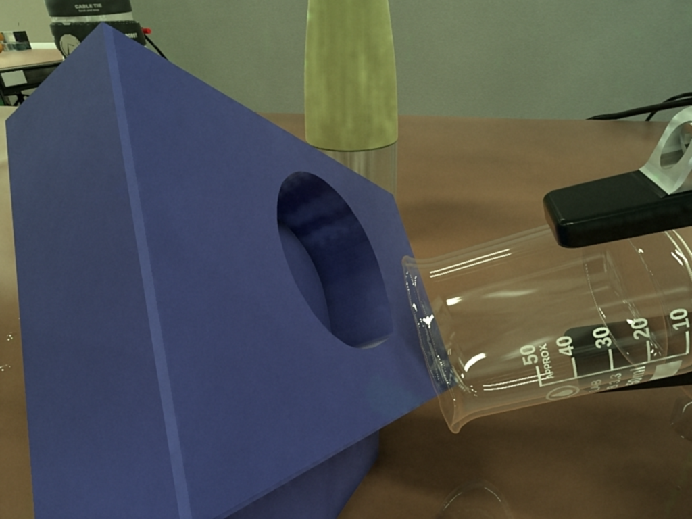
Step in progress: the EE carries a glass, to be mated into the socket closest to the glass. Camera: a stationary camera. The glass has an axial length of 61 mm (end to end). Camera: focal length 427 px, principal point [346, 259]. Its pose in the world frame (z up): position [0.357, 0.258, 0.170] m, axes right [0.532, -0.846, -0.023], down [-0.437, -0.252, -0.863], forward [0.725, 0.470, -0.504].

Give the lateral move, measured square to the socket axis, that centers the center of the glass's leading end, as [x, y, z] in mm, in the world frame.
[-4.1, 16.2, 28.0]

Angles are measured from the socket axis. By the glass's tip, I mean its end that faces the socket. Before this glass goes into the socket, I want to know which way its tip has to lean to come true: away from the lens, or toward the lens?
Away from the lens

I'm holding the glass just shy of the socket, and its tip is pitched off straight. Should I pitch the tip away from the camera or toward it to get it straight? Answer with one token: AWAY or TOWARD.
AWAY

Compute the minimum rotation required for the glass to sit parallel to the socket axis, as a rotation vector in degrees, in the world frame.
[-9, -9, -9]

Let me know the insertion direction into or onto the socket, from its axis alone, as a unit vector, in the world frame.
[-0.29, 0.81, -0.51]

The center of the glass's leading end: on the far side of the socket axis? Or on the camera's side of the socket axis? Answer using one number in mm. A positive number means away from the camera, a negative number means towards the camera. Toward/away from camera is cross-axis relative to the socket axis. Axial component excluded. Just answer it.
15

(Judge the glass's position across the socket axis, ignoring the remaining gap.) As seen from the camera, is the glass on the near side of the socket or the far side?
far

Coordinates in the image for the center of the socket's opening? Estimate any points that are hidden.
[343, 263]

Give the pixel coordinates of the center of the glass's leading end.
[428, 347]

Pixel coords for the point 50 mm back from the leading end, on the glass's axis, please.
[619, 299]

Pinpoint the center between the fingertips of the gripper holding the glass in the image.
[555, 296]

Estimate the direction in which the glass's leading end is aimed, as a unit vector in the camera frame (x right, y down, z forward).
[-0.94, 0.28, 0.19]

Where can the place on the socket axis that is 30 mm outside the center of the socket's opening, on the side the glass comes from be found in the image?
[448, 217]

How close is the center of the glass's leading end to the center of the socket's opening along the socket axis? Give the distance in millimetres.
9 mm

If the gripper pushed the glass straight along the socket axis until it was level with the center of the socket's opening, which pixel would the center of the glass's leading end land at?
[401, 355]
